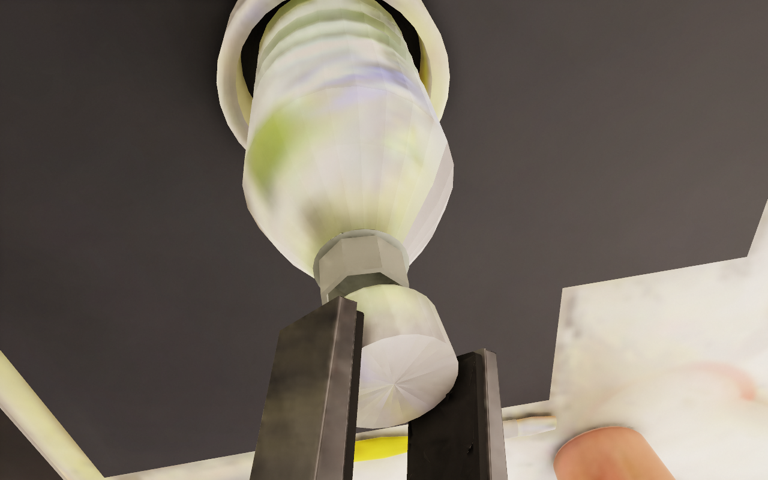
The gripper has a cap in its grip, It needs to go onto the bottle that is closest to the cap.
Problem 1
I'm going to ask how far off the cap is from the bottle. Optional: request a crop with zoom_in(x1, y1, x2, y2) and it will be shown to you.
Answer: zoom_in(250, 160, 470, 380)
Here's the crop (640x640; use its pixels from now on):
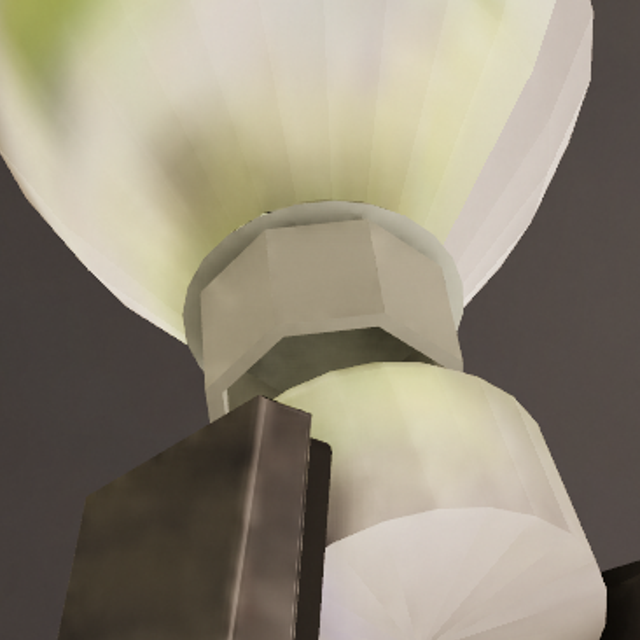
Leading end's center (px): (363, 491)
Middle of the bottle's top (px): (336, 414)
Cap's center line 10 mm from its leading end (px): (396, 586)
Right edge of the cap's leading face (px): (533, 448)
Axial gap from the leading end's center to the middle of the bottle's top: 14.1 mm
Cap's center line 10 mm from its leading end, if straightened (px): (377, 592)
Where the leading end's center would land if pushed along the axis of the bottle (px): (345, 367)
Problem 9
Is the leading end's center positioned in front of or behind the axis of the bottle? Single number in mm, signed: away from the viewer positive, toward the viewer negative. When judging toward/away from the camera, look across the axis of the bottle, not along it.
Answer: -5.3
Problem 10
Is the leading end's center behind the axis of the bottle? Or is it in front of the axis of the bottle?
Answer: In front
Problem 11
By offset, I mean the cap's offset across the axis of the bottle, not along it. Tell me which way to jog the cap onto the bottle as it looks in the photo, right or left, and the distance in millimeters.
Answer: Left, 1.3 millimeters
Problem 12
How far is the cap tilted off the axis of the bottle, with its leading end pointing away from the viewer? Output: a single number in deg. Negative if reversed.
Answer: 1
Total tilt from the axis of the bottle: 8°
